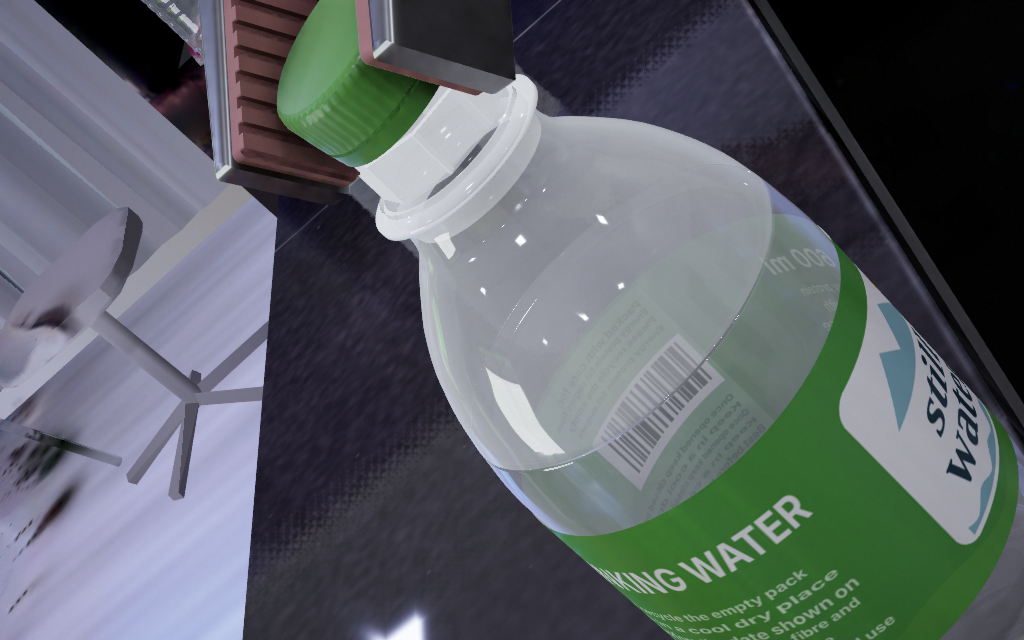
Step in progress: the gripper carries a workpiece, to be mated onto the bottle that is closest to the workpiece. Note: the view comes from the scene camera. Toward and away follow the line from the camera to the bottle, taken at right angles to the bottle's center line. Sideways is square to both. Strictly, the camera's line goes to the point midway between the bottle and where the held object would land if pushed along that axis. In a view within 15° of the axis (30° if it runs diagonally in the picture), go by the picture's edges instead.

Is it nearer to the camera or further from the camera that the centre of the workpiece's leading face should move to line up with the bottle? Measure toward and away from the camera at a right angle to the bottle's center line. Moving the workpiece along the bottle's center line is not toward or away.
Further

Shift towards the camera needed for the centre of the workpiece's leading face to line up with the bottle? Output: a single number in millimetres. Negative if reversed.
-6

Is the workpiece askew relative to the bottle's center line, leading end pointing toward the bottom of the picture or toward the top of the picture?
Up

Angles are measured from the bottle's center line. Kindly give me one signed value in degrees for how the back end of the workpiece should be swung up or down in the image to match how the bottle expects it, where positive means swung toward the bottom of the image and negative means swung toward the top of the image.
-11°
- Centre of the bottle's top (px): (404, 107)
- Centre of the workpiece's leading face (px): (400, 76)
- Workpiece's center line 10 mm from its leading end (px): (342, 38)
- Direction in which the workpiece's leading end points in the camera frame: [0.76, 0.45, 0.47]
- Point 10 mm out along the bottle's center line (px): (355, 59)
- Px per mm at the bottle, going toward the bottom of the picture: 7.0
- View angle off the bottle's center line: 73°
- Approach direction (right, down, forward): [0.66, 0.62, 0.41]
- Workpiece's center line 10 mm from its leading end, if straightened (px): (350, 26)
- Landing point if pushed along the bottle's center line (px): (426, 101)
